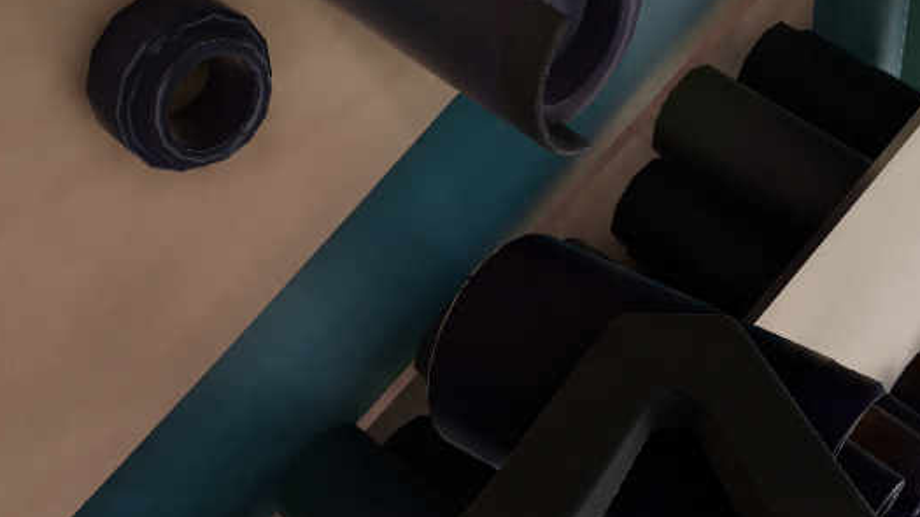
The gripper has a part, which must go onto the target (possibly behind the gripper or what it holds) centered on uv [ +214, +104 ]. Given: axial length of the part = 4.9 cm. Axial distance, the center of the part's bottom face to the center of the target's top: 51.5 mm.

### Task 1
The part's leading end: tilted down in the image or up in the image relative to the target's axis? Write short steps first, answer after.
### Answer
Leading end at (500, 339)
20 mm back along its center line: (625, 400)
If it were straight, that would be at (613, 424)
The difference has a component of 26.0 px up in the image
At about 7.89 px/mm, that's 26.0 / 7.89 = 3.3 mm
Its tail end leans asin(3.3 / 20) = 9° that way, so its leading end points down in the image
=> Down
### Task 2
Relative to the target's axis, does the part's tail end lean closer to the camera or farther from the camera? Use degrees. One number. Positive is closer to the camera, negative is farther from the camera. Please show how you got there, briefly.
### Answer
If it were straight, the part would be seen about 64° from end-on
It's seen about 61° from end-on
Its tail end leans 64 - 61 = 3° closer to the camera, so its leading end points farther from the camera
=> 3
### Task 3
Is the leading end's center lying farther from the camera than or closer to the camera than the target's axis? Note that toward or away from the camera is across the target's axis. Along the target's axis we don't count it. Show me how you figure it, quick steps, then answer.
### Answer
Leading end at (500, 339), target at (214, 104)
Gap along the axis ≈ 51.5 mm
Pushed straight on, it lands at (250, 150)
Its miss has a component of 56.1 px farther from the camera
Scale that way ≈ 5.09 px/mm
Offset = 56.1 / 5.09 = 11.0 mm
=> Farther
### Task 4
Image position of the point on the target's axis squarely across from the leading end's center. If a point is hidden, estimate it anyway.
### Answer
(479, 301)
